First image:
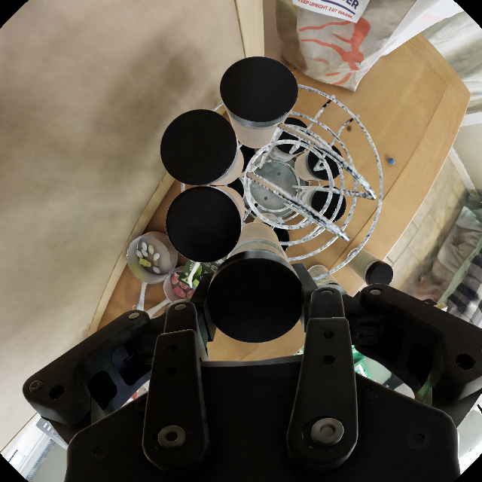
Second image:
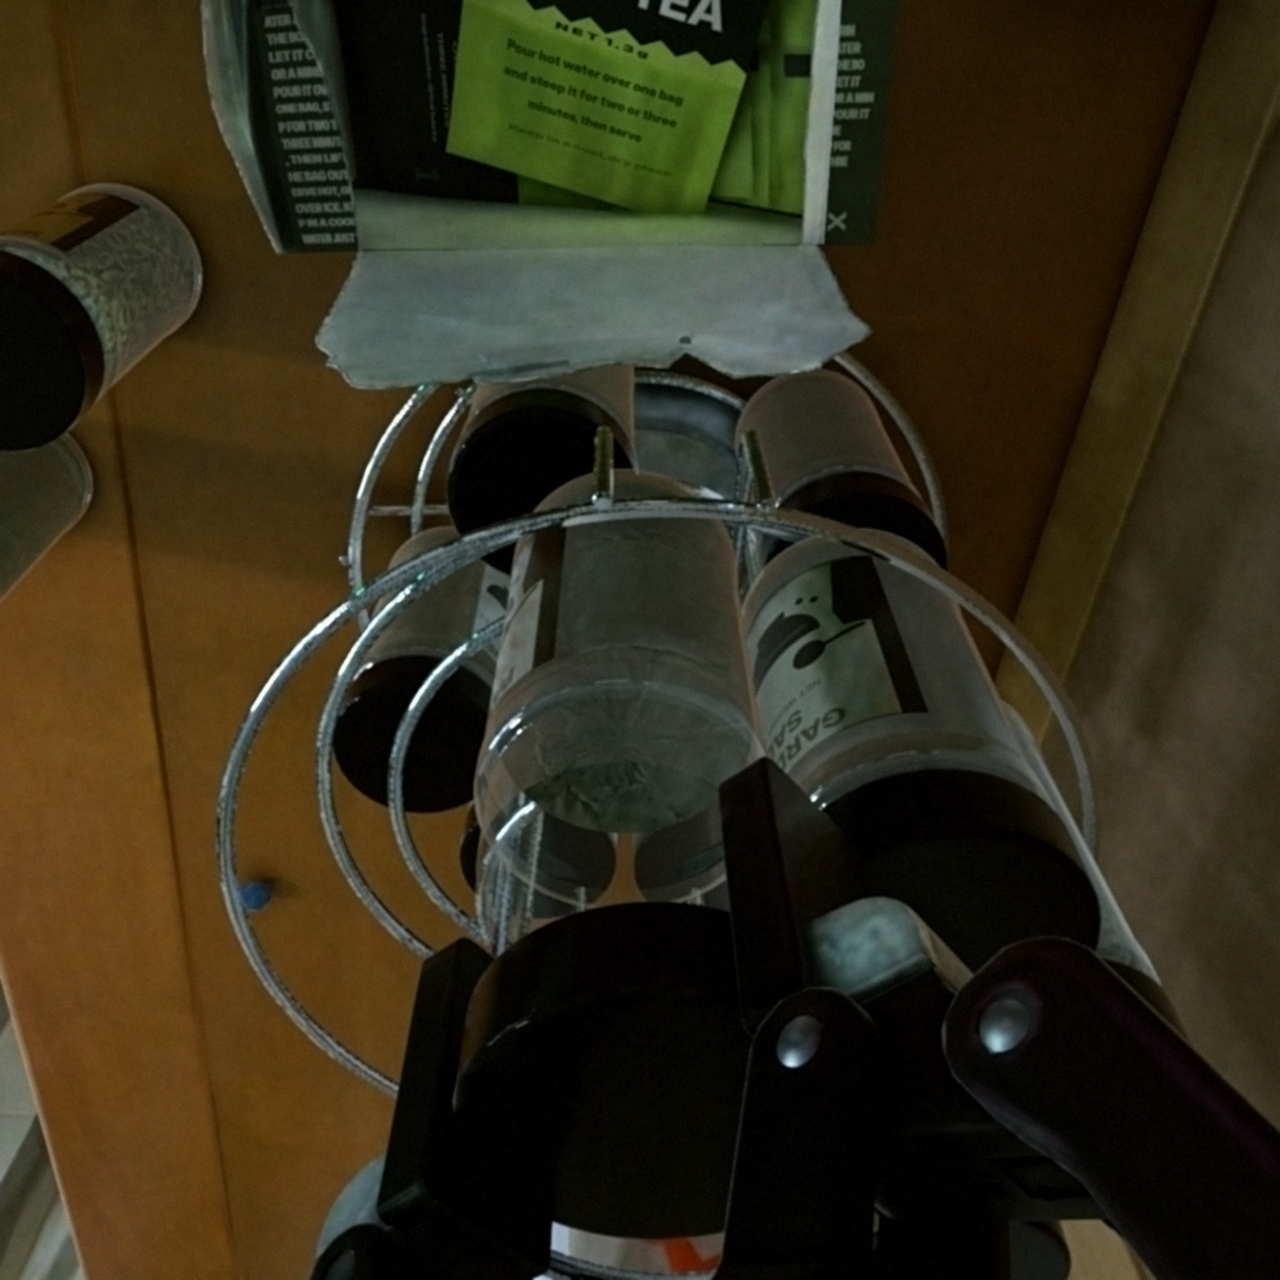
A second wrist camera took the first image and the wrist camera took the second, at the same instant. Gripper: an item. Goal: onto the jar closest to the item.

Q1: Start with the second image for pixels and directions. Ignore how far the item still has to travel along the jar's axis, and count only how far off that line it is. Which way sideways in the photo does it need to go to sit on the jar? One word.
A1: left

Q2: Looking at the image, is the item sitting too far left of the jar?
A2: No

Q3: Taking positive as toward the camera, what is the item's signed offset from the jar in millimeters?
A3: -2.5 mm

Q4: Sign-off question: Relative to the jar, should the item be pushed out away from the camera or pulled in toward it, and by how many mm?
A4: In toward the camera, 2.5 mm
